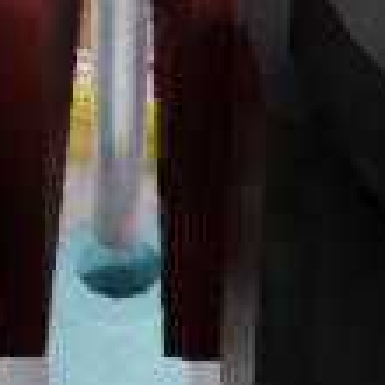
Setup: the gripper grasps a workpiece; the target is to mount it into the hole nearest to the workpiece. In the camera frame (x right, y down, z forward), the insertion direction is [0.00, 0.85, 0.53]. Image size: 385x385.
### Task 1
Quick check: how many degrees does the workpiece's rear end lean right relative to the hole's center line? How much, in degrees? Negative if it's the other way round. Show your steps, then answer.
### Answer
Leading end at (118, 229)
30 mm back along its center line: (119, 81)
If it were straight, that would be at (118, 57)
The difference has a component of 1.8 px right
At about 8.06 px/mm, that's 1.8 / 8.06 = 0.2 mm
Its rear end leans asin(0.2 / 30) = 0° that way
=> 0

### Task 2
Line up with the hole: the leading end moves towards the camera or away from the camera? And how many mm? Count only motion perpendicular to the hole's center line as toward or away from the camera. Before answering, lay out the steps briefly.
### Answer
Leading end at (118, 229), hole at (119, 265)
Gap along the axis ≈ 1.4 mm
Pushed straight in, it lands at (118, 237)
Its miss has a component of 28.5 px away from the camera
Scale that way ≈ 5.45 px/mm
Offset = 28.5 / 5.45 = 5.2 mm
=> 5.2 mm towards

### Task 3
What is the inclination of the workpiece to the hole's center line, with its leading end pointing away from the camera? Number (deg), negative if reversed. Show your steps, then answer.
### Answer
Leading end at (118, 229)
30 mm back along its center line: (119, 81)
If it were straight, that would be at (118, 57)
The difference has a component of 21.9 px towards the camera
At about 5.0 px/mm, that's 21.9 / 5.0 = 4.4 mm
Its rear end leans asin(4.4 / 30) = 8° that way, so its leading end points away from the camera
=> 8
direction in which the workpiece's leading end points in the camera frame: [-0.01, 0.76, 0.64]
